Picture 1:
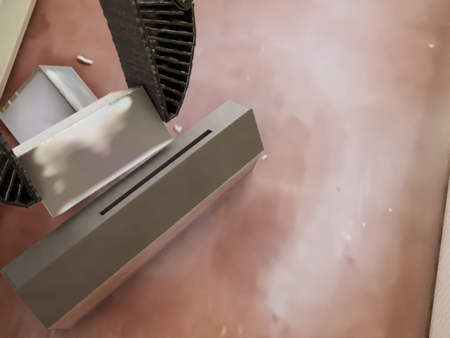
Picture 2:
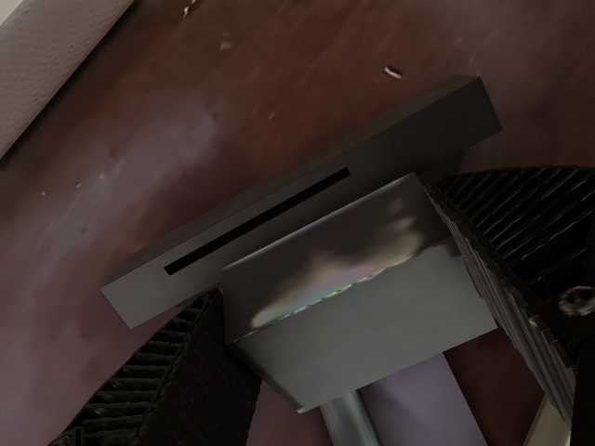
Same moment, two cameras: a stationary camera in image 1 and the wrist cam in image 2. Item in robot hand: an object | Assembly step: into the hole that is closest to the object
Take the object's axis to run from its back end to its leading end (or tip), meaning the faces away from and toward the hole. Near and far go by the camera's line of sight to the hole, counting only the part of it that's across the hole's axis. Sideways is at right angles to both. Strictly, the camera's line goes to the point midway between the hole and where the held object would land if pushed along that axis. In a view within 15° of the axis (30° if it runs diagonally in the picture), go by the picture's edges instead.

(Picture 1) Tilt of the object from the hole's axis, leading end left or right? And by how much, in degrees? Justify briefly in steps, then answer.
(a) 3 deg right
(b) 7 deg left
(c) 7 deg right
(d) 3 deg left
Leading end at [116, 177]
20 mm back along its center line: [90, 133]
If it were straight, that would be at [95, 137]
The difference has a component of 3.1 px left
At about 2.7 px/mm, that's 3.1 / 2.7 = 1.1 mm
Its back end leans asin(1.1 / 20) = 3° that way, so its leading end points right
=> a
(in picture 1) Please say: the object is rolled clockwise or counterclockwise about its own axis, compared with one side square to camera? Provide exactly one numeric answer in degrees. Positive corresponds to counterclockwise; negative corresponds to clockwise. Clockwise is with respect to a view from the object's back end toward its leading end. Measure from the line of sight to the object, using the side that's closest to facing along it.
16
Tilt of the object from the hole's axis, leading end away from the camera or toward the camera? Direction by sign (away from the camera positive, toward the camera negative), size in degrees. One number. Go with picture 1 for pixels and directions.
-21
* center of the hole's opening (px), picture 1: [158, 169]
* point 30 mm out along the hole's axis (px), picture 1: [130, 109]
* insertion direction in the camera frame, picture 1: [0.26, 0.74, 0.62]
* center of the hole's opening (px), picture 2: [254, 223]
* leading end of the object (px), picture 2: [314, 224]
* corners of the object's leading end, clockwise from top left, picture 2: [221, 268], [413, 170], [415, 176], [225, 272]
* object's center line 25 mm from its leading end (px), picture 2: [332, 292]
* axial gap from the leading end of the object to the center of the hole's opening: 4.4 mm
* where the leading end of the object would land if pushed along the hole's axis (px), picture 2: [314, 218]
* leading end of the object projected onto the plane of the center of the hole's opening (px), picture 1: [120, 185]
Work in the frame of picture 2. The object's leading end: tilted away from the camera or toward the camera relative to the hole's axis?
toward
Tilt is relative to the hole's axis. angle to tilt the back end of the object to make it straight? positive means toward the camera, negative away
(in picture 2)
+19°
